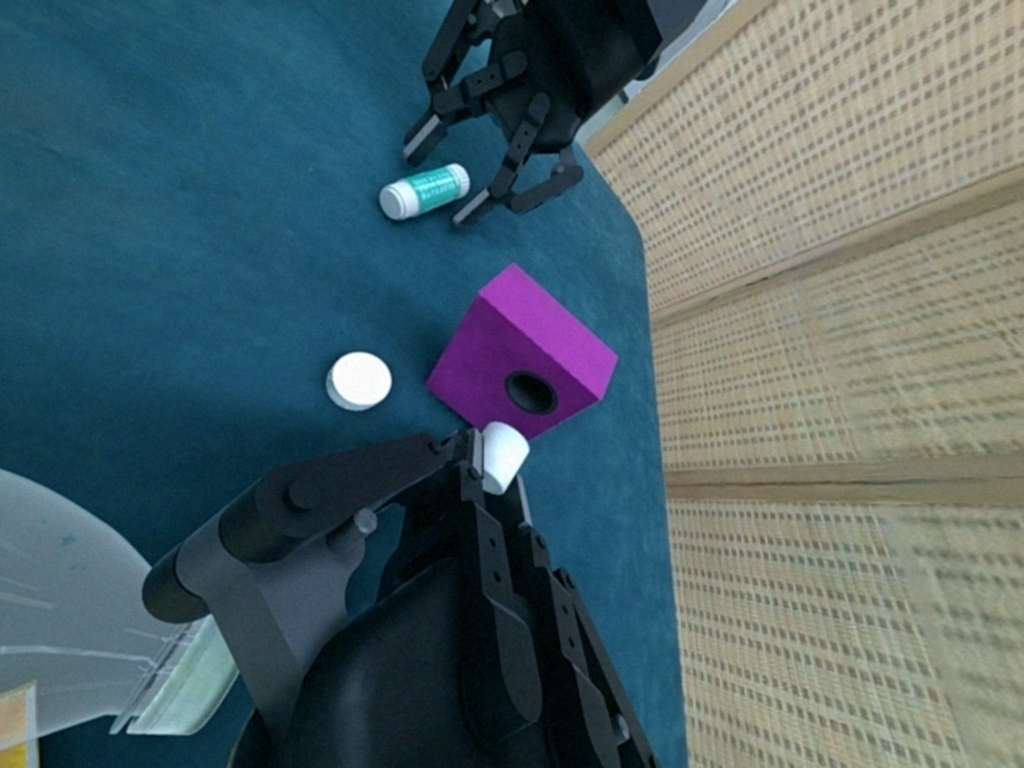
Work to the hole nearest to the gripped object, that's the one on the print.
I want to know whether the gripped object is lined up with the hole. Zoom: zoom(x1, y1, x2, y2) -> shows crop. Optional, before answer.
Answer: zoom(470, 360, 630, 520)
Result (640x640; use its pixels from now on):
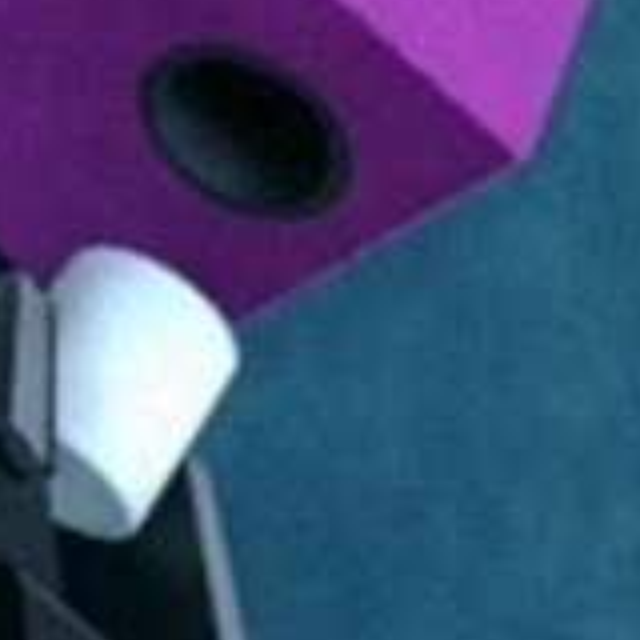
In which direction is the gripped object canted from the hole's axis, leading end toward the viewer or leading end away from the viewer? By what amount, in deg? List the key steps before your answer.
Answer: If it were straight, the gripped object would be seen about 59° from end-on
It's seen about 63° from end-on
Its back end leans 63 - 59 = 4° away from the viewer, so its leading end points toward the viewer
So: toward, 4°
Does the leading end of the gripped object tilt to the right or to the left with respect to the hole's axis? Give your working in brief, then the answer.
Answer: Leading end at [150, 316]
20 mm back along its center line: [65, 440]
If it were straight, that would be at [75, 441]
The difference has a component of 8.4 px to the left
At about 8.4 px/mm, that's 8.4 / 8.4 = 1.0 mm
Its back end leans asin(1.0 / 20) = 3° that way, so its leading end points to the right
So: right
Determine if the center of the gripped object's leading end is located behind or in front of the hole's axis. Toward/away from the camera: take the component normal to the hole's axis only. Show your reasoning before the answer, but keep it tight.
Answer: Leading end at [150, 316], hole at [240, 136]
Gap along the axis ≈ 23.7 mm
Pushed straight in, it lands at [225, 192]
Its miss has a component of 55.5 px away from the viewer
Scale that way ≈ 4.55 px/mm
Offset = 55.5 / 4.55 = 12.2 mm
So: behind
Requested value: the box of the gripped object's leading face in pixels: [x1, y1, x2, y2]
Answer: [70, 247, 236, 381]
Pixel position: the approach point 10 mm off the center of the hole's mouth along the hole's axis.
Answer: [209, 186]
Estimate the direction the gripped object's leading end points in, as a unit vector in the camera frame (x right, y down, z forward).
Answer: [0.50, -0.64, 0.59]
